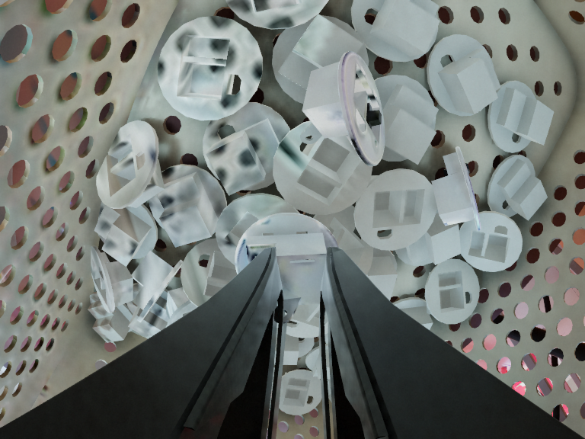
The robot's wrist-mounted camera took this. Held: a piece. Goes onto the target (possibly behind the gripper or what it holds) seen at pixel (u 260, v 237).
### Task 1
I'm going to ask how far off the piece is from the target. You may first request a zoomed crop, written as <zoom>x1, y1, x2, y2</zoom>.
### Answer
<zoom>150, 120, 400, 370</zoom>
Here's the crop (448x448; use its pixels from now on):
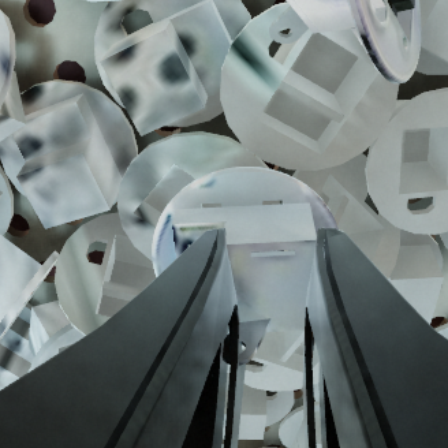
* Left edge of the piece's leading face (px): (154, 247)
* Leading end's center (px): (246, 251)
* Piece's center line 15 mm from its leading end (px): (248, 298)
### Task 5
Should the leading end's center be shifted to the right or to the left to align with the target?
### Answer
Left
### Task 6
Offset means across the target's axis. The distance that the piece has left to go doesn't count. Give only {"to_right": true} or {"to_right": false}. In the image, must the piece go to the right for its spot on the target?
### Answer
{"to_right": false}
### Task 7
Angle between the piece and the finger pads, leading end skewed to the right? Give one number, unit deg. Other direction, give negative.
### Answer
-4
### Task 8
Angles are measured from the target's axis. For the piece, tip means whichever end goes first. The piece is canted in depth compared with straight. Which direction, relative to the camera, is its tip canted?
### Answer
Away from the camera
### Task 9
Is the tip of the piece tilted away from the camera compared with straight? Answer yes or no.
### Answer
yes
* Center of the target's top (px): (198, 210)
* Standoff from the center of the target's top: 14.2 mm
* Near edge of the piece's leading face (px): (252, 164)
